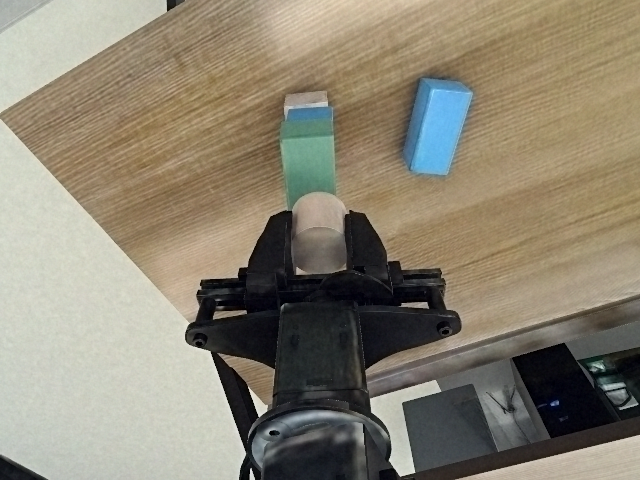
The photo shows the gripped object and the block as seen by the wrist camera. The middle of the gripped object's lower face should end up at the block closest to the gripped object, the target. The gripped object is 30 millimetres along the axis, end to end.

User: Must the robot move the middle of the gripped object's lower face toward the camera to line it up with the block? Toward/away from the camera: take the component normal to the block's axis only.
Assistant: No

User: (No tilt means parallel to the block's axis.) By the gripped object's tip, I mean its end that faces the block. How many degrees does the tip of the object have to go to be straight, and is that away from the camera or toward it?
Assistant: 3°, away from the camera

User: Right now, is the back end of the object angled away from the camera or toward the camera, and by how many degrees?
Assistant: Away from the camera, 3 degrees

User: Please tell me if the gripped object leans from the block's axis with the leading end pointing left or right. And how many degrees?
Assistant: 0°
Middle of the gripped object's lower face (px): (319, 215)
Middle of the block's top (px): (310, 187)
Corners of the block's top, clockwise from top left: (279, 138), (334, 135), (337, 230), (290, 232)
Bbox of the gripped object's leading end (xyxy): [291, 191, 346, 237]
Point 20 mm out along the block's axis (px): (310, 204)
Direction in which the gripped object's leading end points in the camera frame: [-0.01, -0.61, 0.79]
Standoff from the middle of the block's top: 33.8 mm
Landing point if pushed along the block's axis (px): (318, 185)
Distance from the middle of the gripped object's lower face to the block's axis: 5.0 mm
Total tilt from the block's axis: 3°
